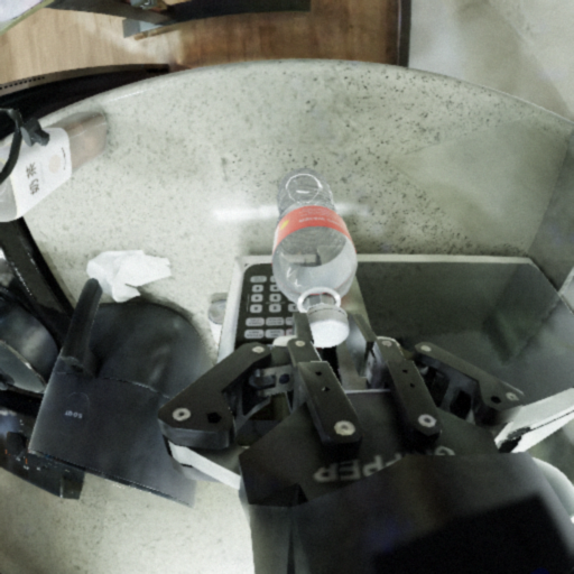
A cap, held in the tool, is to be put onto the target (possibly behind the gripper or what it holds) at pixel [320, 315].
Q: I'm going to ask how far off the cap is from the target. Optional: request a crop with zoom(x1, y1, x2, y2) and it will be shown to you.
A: zoom(280, 250, 400, 370)
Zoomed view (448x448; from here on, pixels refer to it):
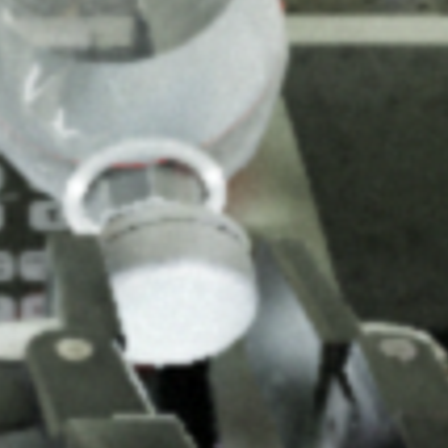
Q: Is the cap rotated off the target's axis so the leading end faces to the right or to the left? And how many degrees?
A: 0°
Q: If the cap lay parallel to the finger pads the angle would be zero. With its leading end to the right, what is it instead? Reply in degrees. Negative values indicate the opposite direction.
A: 0
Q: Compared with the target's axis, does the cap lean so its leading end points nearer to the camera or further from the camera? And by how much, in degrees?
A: nearer, 1°
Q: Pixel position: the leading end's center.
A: (165, 261)
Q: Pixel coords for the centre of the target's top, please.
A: (149, 245)
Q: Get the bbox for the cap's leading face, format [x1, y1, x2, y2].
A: [80, 200, 250, 314]
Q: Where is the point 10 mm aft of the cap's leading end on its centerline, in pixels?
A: (172, 309)
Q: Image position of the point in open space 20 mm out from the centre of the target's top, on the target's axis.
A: (161, 339)
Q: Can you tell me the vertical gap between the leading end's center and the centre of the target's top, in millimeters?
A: 6.6 mm
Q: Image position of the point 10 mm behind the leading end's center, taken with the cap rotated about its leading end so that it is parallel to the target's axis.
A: (172, 309)
